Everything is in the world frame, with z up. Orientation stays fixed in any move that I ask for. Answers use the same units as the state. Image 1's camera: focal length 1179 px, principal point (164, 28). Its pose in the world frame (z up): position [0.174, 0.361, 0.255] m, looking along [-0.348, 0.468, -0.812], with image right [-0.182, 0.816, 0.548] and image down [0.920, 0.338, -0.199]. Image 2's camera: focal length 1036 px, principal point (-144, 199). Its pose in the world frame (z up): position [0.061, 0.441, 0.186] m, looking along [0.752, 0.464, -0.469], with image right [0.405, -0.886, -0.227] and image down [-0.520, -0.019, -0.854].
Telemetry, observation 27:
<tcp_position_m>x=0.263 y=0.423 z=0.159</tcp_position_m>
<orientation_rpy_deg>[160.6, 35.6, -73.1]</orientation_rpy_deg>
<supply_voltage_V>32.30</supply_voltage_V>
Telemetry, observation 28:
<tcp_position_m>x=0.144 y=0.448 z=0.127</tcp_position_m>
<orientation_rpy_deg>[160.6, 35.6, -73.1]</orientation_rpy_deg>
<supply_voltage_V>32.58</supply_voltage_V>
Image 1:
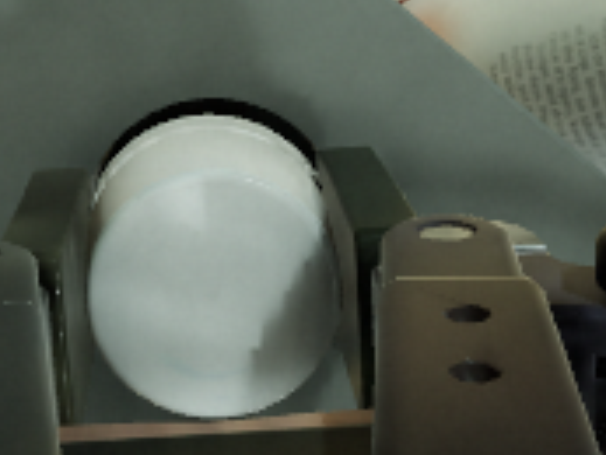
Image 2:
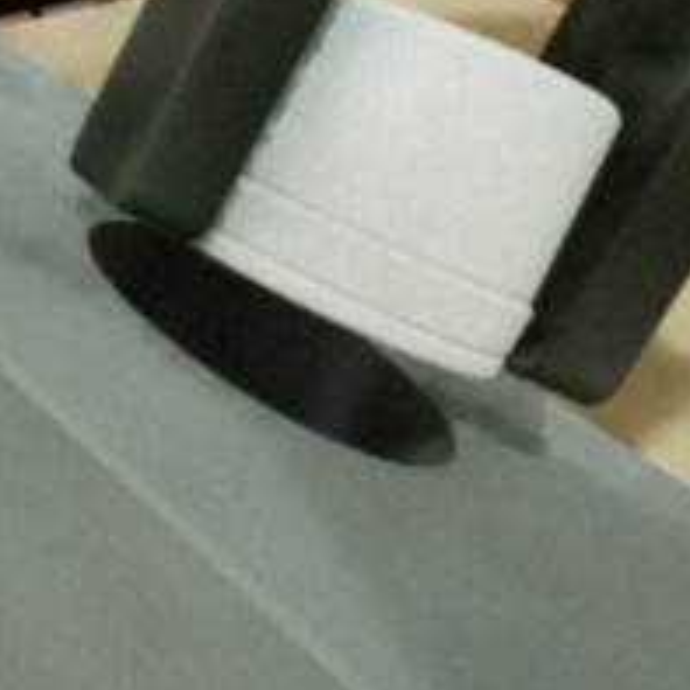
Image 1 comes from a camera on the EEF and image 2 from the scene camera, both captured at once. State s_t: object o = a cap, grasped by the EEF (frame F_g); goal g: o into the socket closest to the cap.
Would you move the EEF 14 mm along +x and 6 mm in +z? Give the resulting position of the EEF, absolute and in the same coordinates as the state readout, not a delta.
x=0.158 y=0.448 z=0.133
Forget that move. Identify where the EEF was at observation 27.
x=0.263 y=0.423 z=0.159
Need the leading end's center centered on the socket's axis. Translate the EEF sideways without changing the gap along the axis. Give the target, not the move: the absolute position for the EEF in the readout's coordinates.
x=0.144 y=0.448 z=0.127
